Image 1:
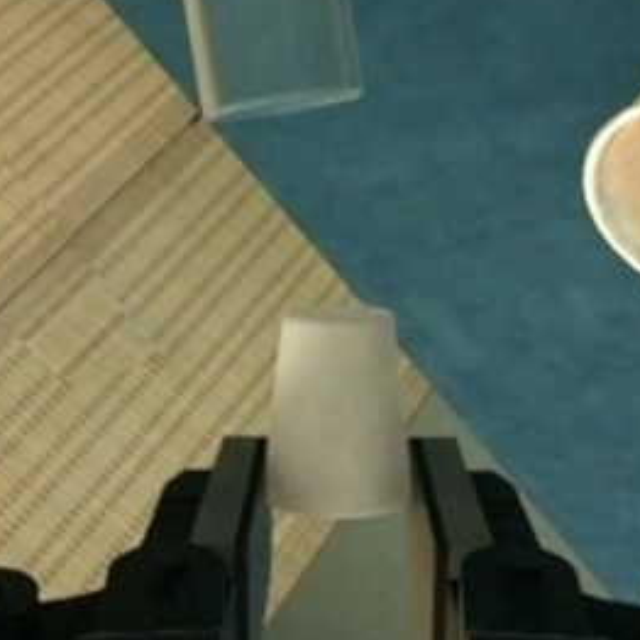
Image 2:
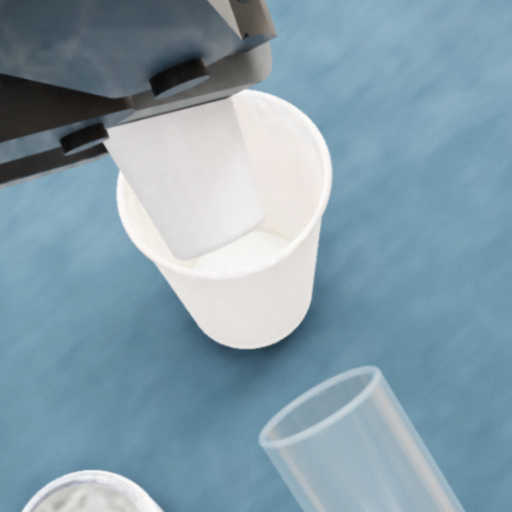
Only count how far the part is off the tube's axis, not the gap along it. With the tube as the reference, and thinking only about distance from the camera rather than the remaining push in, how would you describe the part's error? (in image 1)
Further from the camera than the target
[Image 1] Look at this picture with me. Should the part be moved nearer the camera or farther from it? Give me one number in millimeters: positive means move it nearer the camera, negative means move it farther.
+4.9 mm
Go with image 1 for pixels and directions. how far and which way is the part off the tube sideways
2.9 mm right
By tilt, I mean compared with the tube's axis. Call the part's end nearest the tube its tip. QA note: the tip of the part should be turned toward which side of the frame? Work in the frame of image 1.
Left
